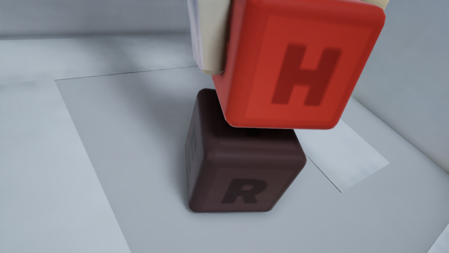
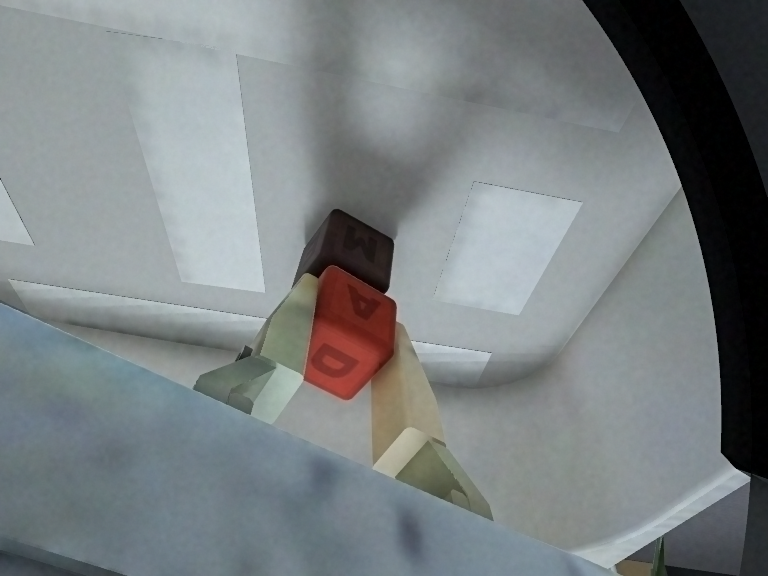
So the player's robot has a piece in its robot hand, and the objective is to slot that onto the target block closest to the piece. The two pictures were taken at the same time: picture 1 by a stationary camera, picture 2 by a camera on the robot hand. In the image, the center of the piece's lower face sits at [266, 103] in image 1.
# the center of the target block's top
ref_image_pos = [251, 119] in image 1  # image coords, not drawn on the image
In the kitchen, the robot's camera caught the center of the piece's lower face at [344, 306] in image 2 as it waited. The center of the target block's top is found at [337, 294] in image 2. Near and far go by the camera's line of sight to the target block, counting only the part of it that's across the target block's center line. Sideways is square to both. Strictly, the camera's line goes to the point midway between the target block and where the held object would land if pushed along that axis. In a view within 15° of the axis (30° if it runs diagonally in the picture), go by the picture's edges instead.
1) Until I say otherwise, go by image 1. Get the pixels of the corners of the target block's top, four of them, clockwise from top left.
[200, 85], [280, 95], [310, 159], [210, 154]

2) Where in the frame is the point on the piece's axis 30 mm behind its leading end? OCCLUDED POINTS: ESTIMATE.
[293, 5]

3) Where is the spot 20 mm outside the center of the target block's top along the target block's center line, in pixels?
[273, 69]

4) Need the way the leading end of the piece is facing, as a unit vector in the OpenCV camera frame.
[-0.15, 0.82, 0.55]

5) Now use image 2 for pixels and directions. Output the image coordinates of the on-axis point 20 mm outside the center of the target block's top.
[330, 330]

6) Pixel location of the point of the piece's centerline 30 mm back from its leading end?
[335, 354]

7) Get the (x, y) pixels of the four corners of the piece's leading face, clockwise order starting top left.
[331, 261], [398, 300], [356, 346], [292, 312]

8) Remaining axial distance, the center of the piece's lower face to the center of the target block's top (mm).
6.3 mm

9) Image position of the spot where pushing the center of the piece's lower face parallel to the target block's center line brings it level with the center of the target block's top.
[346, 296]

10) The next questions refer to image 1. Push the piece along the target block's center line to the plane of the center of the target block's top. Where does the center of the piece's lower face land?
[259, 116]

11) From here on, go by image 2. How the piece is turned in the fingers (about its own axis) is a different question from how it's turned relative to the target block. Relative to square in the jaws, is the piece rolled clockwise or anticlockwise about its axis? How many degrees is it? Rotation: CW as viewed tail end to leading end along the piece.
clockwise, 1 degree

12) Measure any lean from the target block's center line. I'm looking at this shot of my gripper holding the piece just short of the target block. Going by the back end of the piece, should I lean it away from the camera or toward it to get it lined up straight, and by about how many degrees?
Away from the camera, 11°

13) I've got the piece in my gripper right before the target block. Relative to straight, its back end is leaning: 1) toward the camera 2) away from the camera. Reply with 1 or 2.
1

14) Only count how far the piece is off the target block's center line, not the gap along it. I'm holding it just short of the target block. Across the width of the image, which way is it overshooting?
To the right.

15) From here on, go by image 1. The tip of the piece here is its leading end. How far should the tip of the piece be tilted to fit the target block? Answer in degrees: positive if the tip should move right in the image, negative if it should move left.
-9°
